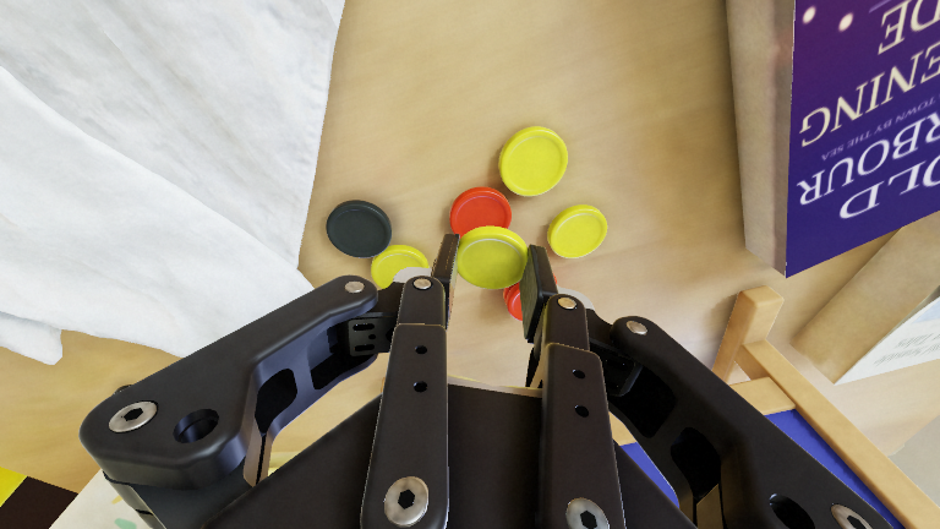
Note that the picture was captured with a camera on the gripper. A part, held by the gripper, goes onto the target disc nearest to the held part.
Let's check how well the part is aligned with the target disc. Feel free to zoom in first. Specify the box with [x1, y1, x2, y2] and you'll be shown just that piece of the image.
[430, 150, 580, 300]
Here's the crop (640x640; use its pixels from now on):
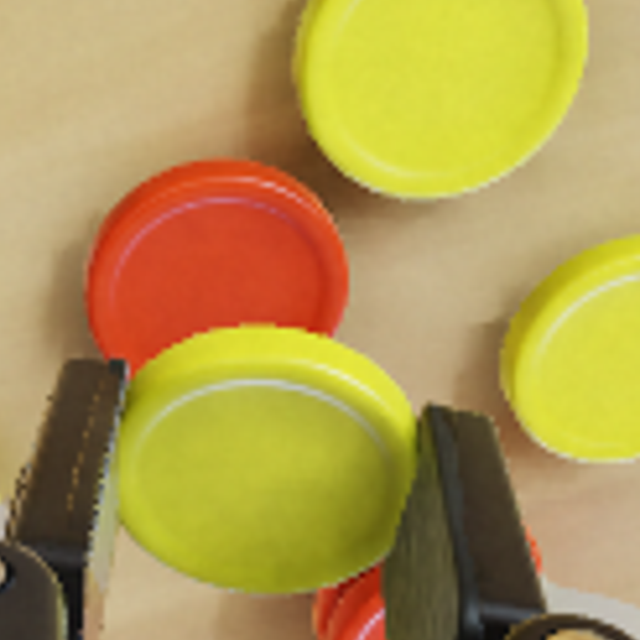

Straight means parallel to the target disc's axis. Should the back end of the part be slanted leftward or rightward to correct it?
It should be slanted rightward.

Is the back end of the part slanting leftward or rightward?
It slants leftward.

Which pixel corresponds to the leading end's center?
(263, 450)

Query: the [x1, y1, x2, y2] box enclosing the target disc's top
[86, 176, 350, 411]

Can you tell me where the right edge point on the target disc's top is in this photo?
(349, 266)

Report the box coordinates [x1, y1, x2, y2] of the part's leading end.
[108, 321, 422, 561]

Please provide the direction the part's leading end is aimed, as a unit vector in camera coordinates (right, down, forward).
[0.10, -0.67, 0.74]

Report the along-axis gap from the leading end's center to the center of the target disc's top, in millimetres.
31

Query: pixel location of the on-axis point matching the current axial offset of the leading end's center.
(255, 452)

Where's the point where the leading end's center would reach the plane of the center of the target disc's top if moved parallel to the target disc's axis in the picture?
(225, 298)
